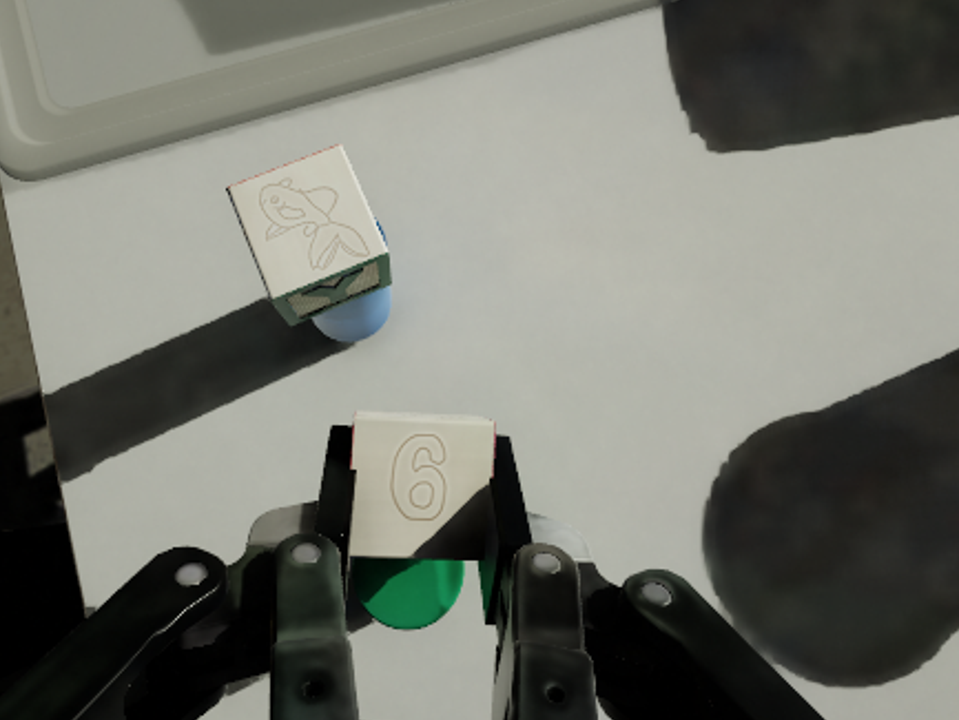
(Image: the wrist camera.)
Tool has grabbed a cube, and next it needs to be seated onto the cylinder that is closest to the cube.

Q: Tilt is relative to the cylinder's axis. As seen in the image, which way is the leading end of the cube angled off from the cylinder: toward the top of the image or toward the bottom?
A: top

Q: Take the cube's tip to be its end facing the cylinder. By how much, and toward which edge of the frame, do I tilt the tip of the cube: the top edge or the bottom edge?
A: 8° toward the bottom edge

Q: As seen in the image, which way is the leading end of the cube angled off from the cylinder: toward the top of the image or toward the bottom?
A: top

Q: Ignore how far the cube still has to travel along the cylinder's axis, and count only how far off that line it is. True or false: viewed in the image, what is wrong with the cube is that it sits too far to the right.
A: True

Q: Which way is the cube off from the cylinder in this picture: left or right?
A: right

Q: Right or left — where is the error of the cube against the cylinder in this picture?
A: Right

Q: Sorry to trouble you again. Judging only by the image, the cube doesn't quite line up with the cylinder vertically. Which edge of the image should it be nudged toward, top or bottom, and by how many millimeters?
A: Bottom, 23.7 mm

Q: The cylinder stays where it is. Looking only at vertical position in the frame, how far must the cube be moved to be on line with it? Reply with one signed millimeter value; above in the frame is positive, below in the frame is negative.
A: -23.7 mm

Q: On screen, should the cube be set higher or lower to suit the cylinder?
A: lower

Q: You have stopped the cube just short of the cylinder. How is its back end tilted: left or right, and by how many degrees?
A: Right, 3°

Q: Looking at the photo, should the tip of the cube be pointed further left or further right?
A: It should be pointed further right.

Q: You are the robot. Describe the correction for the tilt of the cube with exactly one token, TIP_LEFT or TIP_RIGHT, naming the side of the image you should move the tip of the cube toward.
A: TIP_RIGHT
